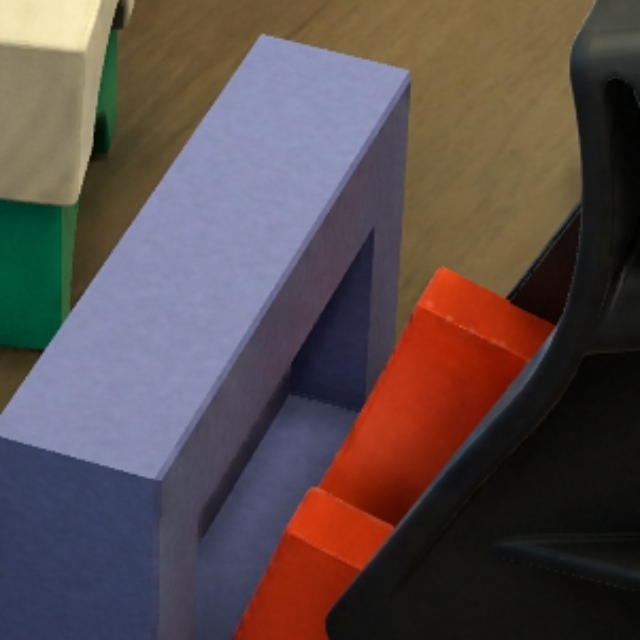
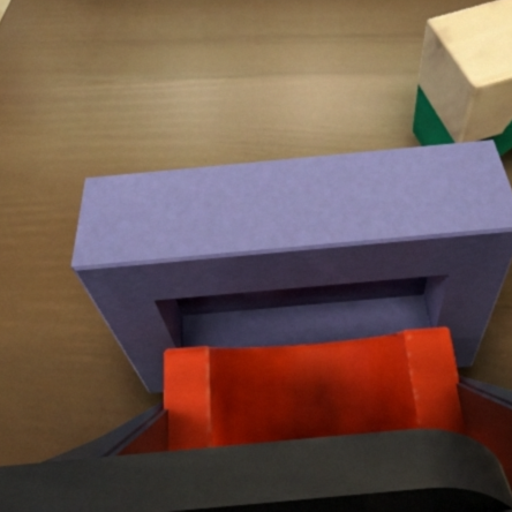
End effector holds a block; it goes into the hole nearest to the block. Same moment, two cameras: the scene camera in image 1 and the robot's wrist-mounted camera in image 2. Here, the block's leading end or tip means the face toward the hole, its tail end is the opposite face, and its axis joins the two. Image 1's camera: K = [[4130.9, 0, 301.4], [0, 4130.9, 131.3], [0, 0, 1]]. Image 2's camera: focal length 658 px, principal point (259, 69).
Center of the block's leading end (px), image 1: (329, 463)
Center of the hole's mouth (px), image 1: (286, 462)
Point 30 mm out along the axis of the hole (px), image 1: (501, 522)
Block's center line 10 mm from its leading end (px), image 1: (396, 499)
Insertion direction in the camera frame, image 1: [-0.93, -0.24, 0.27]
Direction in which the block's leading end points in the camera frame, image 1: [-0.88, -0.47, 0.09]
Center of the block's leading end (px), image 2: (305, 342)
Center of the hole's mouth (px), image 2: (303, 320)
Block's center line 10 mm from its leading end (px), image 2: (309, 391)
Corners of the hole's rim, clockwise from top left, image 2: (153, 300), (449, 274), (433, 337), (181, 358)
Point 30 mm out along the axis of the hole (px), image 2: (318, 464)
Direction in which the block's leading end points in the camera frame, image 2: [-0.06, -0.89, 0.46]
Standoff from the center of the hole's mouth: 6.0 mm
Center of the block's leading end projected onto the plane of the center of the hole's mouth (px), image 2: (302, 316)
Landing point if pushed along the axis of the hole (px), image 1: (286, 451)

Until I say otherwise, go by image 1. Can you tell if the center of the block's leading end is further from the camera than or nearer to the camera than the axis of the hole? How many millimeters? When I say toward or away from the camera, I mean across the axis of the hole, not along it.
1.6 mm nearer

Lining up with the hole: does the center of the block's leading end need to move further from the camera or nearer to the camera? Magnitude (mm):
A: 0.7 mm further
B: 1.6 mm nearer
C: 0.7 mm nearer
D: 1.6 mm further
D

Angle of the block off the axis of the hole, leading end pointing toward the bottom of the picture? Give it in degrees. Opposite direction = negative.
-12.9

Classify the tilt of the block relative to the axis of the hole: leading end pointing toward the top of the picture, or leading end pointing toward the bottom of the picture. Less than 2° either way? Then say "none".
Up

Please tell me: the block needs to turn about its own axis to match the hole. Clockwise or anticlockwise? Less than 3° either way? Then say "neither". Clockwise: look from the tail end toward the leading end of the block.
neither

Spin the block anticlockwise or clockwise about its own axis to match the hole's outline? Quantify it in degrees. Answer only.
1.4° anticlockwise

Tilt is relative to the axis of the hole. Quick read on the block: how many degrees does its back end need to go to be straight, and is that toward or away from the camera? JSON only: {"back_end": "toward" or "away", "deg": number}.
{"back_end": "toward", "deg": 11.4}

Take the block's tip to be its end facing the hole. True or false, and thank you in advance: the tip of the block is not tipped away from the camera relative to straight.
True

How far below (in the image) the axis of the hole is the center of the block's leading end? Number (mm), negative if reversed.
-1.4

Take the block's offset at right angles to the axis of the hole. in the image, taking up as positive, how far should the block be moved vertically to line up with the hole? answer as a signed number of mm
-1.4 mm
